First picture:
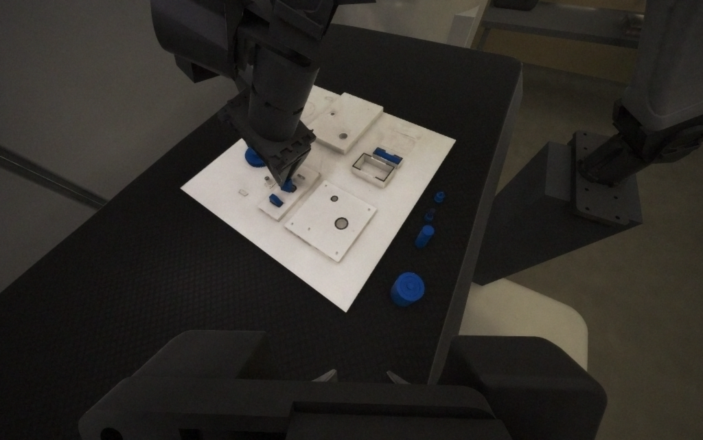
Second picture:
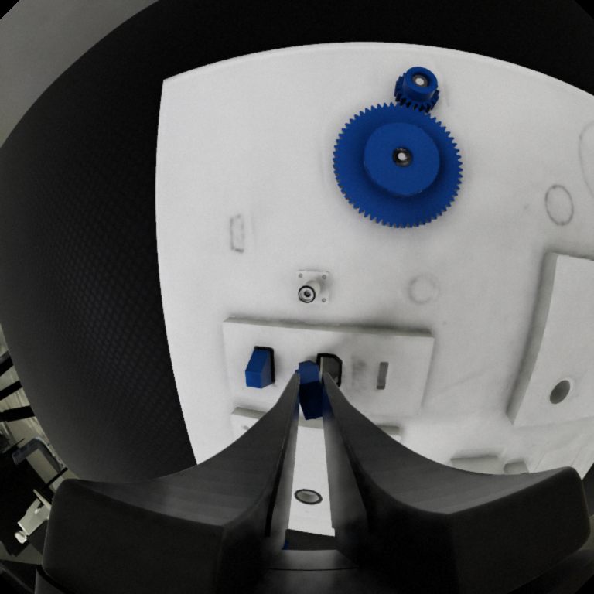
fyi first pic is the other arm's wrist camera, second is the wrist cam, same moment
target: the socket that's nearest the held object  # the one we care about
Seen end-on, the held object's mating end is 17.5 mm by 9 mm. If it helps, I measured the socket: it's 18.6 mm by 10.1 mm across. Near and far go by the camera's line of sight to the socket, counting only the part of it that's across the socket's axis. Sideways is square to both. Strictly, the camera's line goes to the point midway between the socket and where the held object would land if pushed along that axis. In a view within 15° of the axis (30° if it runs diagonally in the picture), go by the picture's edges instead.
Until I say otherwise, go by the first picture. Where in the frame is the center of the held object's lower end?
[286, 189]
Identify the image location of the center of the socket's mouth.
[290, 187]
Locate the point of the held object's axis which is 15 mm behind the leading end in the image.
[285, 183]
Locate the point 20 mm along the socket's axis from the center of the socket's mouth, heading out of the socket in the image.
[287, 180]
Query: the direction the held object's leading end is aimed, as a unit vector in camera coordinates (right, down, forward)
[-0.06, 0.61, 0.79]
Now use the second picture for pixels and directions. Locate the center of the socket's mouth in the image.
[329, 372]
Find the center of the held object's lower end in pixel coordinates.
[311, 374]
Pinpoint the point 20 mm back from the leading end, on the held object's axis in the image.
[312, 395]
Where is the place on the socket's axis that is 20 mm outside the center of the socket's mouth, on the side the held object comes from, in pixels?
[323, 392]
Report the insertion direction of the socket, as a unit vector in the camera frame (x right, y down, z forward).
[0.23, -0.24, 0.94]
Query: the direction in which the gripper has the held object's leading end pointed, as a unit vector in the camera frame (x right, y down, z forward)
[0.03, -0.24, 0.97]
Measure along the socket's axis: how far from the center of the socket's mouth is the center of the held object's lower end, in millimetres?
3.6 mm
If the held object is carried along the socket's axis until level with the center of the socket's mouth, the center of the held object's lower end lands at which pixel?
[312, 371]
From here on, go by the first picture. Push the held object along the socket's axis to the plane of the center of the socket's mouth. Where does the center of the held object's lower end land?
[287, 190]
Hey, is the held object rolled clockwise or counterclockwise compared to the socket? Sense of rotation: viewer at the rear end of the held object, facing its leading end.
counterclockwise
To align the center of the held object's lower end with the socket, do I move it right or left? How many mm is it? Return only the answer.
right, 8.1 mm
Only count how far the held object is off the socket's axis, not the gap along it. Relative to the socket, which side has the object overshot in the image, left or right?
Left
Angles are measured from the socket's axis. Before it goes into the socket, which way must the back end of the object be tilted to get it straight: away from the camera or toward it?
The back end must be tilted 6° toward the camera.
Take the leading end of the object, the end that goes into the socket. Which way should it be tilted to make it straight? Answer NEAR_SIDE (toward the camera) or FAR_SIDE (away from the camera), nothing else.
FAR_SIDE
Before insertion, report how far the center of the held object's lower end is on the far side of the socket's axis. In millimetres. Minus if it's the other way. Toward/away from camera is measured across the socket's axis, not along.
-4.3
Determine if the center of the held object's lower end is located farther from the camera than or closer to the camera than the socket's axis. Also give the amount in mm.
closer, 4.3 mm
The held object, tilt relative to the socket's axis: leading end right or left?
left
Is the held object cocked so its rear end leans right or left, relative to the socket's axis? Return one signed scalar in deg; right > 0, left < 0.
10
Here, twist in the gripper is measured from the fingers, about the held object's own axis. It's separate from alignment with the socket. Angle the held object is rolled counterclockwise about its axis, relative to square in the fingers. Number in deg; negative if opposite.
15
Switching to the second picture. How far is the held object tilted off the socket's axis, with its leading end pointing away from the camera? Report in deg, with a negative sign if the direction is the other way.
3
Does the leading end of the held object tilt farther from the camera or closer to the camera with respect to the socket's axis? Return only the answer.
farther
